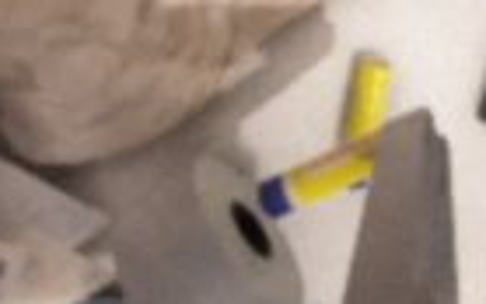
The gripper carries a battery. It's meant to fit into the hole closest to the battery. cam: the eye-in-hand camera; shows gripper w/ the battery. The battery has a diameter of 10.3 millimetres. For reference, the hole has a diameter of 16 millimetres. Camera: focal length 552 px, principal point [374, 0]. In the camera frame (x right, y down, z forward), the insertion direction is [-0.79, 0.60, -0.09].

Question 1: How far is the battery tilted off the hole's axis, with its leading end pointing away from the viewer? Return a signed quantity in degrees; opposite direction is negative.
10

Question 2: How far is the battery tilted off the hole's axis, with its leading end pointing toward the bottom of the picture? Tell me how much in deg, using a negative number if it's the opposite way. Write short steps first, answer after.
Leading end at [262, 203]
30 mm back along its center line: [363, 156]
If it were straight, that would be at [353, 132]
The difference has a component of 25.4 px toward the bottom of the picture
At about 3.87 px/mm, that's 25.4 / 3.87 = 6.6 mm
Its back end leans asin(6.6 / 30) = 13° that way, so its leading end points toward the top of the picture
Answer: -13

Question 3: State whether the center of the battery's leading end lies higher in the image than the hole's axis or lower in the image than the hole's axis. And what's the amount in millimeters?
higher, 3.6 mm
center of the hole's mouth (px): [251, 229]
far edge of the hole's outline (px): [259, 223]
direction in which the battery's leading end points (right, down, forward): [-0.89, 0.44, 0.13]

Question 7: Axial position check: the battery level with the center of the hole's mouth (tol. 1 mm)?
no
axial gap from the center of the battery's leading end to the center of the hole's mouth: 6.7 mm
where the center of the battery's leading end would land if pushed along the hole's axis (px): [242, 219]
